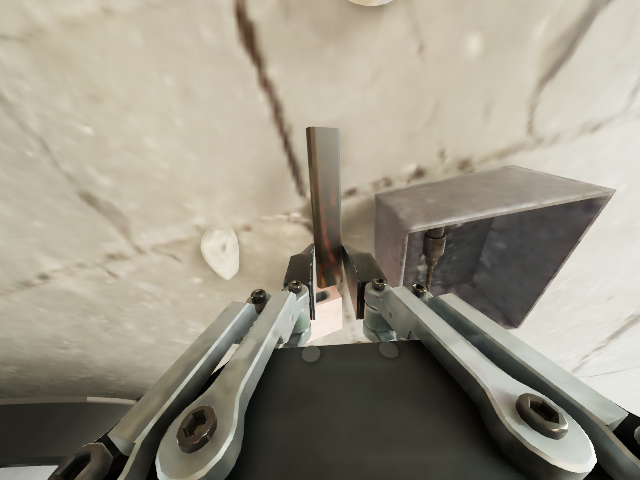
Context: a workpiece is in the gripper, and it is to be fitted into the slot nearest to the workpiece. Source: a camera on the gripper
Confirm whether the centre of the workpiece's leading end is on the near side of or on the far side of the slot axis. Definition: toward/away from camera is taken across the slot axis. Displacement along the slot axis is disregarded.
Near side
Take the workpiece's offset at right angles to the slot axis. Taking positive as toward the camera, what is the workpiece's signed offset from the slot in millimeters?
+6 mm
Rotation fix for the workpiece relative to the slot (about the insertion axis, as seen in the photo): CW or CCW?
CW
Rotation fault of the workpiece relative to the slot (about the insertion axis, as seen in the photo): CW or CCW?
CCW
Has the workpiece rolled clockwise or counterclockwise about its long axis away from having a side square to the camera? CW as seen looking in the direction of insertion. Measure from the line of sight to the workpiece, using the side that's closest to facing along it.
Counterclockwise
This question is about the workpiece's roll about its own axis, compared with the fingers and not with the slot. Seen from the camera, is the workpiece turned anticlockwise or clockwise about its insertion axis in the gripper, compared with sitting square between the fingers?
Anticlockwise
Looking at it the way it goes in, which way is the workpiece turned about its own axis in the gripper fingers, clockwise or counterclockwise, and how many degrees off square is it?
24.8° counterclockwise
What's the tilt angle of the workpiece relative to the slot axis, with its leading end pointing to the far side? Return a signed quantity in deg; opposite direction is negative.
-15.4
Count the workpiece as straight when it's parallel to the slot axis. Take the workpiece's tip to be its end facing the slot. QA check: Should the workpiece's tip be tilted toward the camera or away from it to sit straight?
The tip should be tilted 15.4° away from the camera.
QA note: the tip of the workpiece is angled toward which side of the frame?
Left
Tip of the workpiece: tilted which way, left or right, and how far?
1.8° to the left
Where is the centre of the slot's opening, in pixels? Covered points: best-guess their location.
[315, 298]
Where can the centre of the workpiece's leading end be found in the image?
[329, 283]
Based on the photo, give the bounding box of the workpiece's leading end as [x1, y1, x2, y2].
[316, 278, 342, 289]
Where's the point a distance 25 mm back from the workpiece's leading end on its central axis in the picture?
[328, 251]
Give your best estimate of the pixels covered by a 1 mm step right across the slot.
1.2
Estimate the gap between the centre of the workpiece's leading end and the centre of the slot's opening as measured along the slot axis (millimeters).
22
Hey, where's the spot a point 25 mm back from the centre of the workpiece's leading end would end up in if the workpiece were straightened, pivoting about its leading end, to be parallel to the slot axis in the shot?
[328, 256]
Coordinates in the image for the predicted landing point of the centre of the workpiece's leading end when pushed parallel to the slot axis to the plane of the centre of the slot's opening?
[331, 302]
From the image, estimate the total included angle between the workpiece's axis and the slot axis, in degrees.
15.5
